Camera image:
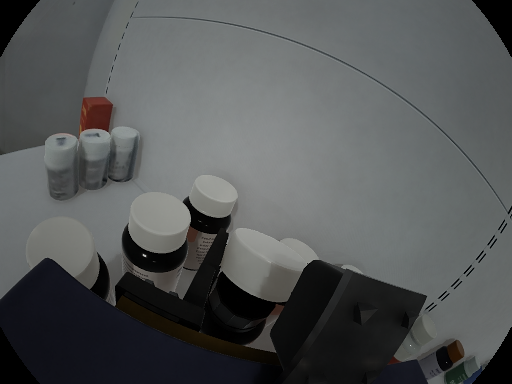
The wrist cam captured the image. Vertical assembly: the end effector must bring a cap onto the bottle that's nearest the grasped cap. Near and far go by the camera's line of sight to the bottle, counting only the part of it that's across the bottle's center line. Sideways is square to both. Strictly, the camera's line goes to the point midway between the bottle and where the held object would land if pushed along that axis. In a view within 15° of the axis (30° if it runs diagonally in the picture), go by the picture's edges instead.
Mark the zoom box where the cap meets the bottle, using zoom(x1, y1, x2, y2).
zoom(190, 210, 320, 340)
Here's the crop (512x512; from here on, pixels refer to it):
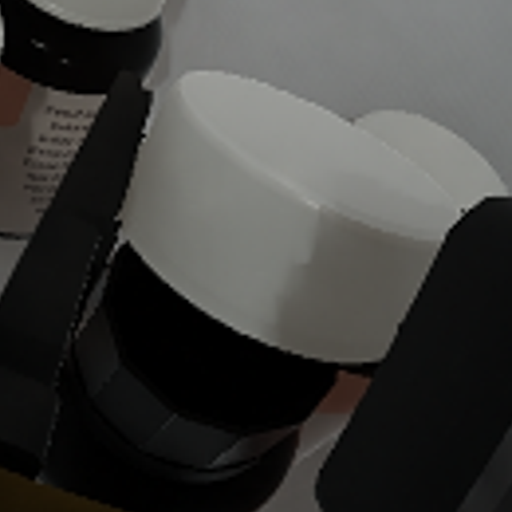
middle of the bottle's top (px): (227, 319)
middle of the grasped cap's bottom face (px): (264, 256)
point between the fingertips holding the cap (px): (282, 188)
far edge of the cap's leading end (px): (307, 219)
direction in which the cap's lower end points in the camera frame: [-0.45, 0.89, 0.04]
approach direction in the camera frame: [-0.44, 0.79, 0.43]
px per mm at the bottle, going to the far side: 4.7

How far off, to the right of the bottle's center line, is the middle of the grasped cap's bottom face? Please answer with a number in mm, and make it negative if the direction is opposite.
-1.9

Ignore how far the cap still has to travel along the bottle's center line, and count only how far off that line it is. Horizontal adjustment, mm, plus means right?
1.9 mm

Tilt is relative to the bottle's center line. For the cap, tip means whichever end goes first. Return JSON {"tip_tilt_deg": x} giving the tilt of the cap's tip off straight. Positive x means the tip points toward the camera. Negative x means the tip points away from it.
{"tip_tilt_deg": 22}

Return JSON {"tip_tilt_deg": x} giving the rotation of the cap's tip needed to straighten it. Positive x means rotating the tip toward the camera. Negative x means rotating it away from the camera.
{"tip_tilt_deg": -22}
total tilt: 23°
